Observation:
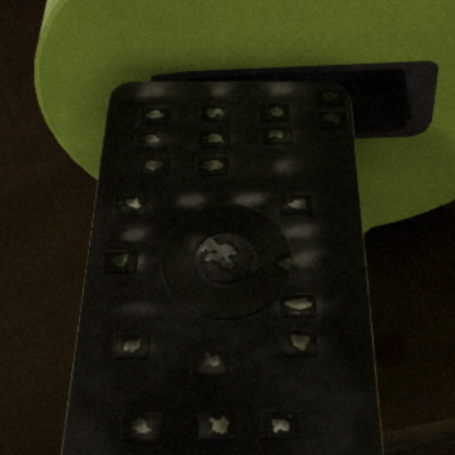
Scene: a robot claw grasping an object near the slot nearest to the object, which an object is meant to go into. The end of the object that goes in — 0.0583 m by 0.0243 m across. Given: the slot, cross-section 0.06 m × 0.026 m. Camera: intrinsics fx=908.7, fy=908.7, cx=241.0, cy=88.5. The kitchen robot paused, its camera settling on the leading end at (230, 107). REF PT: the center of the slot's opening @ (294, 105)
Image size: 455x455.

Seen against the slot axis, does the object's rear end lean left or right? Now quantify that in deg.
0 deg

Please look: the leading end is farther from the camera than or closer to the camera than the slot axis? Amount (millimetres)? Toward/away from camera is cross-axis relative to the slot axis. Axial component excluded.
4.3 mm closer

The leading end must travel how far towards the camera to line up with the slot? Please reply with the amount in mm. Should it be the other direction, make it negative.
-4.3
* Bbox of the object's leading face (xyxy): [118, 78, 341, 135]
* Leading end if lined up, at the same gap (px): (295, 118)
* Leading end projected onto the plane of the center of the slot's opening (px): (231, 95)

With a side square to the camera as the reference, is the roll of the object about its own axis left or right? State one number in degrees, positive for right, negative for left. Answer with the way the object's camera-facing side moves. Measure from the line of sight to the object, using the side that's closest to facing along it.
-2

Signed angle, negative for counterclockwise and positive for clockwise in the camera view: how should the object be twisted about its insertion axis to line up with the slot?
-4°

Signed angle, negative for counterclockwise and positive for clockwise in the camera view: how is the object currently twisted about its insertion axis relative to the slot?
4°

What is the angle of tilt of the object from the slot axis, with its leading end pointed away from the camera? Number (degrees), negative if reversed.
1
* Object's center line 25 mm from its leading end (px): (229, 190)
